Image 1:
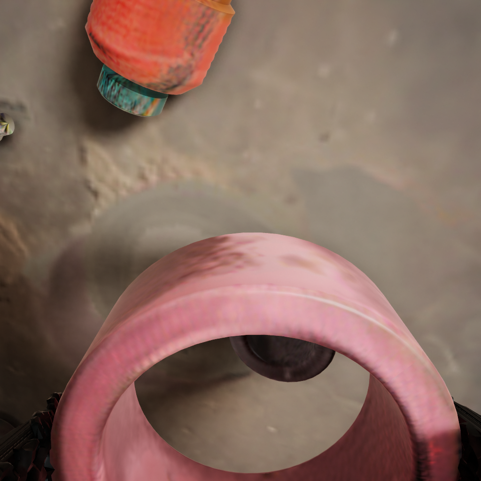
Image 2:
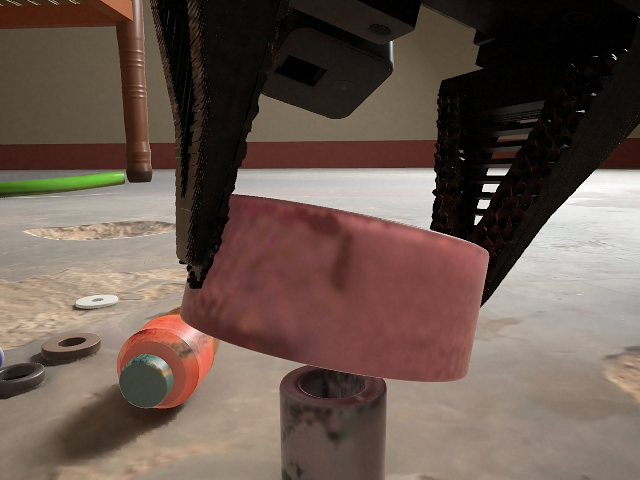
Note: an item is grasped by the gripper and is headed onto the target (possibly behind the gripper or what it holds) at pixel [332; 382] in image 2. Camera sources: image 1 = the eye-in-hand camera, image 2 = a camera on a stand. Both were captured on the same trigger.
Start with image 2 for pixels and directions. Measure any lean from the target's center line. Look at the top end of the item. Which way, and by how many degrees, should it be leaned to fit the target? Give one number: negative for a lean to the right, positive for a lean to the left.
+12°
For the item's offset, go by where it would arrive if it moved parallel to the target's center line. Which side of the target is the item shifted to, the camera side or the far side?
The camera side, 4.0 mm.
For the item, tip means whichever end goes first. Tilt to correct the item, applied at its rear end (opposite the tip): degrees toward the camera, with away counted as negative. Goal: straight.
12°
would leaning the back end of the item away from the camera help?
no
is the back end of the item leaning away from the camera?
yes
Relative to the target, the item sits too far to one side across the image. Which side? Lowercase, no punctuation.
left
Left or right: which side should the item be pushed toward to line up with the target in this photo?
right
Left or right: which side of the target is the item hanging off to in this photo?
left
